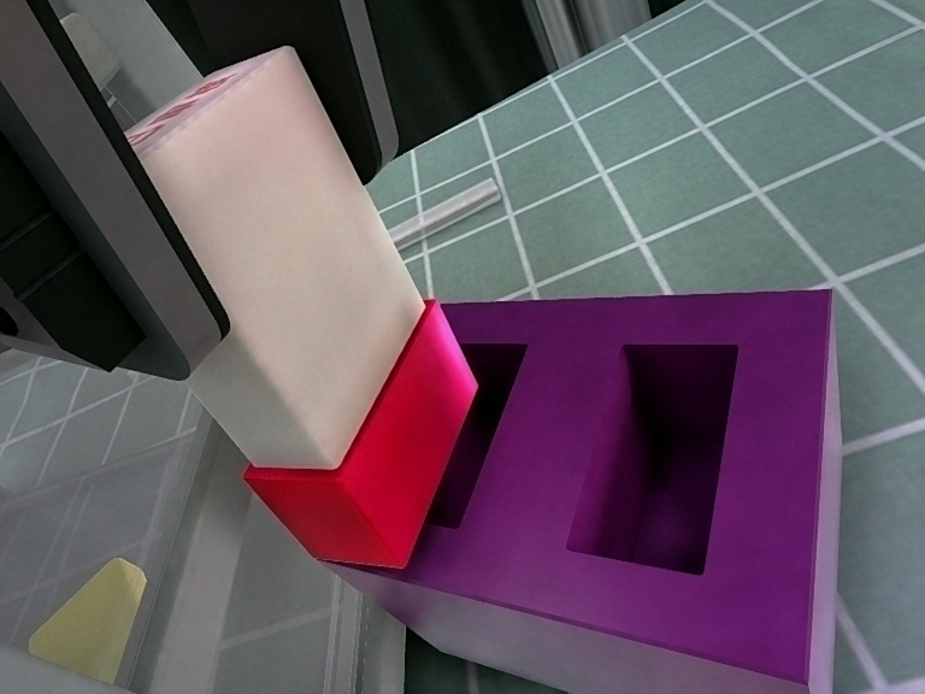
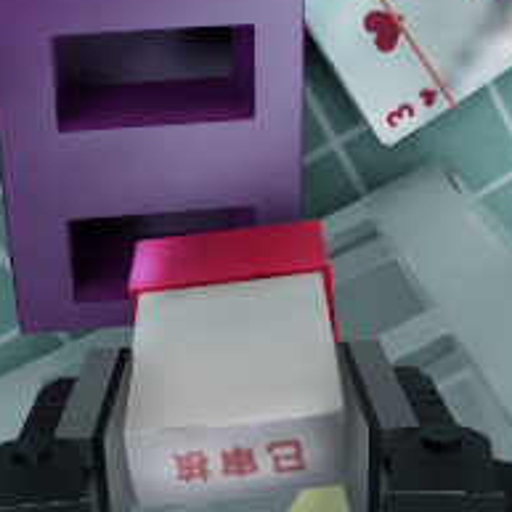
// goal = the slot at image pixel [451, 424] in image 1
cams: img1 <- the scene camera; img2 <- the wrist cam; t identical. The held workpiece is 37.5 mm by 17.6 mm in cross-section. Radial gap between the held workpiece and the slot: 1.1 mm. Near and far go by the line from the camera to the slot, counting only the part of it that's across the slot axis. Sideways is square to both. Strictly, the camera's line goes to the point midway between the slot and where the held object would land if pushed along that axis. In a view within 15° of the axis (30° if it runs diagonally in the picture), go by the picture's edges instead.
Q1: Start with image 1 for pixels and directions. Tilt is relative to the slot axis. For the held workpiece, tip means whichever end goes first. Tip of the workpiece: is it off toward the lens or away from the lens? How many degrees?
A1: Toward the lens, 4.2°
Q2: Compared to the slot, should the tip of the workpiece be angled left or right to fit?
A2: Right.
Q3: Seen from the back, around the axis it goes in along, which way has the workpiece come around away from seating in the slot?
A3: Counterclockwise
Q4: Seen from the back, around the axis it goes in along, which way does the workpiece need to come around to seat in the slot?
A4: Clockwise
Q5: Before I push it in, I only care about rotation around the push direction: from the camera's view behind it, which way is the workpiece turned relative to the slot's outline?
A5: Counterclockwise
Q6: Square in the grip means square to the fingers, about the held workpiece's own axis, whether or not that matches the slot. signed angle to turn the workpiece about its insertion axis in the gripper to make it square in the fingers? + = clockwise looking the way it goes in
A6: +5.7°
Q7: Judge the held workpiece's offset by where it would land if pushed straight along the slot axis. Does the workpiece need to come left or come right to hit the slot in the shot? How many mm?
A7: Right, 11.4 mm
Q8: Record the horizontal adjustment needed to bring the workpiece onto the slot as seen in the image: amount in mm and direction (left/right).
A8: 11.4 mm right
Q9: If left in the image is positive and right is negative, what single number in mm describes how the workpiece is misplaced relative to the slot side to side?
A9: +11.4 mm
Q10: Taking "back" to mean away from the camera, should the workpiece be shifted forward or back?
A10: back
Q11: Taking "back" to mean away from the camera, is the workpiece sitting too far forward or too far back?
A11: too far forward
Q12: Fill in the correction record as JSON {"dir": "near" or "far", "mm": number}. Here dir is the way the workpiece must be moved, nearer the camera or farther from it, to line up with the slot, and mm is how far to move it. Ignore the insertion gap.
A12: {"dir": "far", "mm": 7.6}
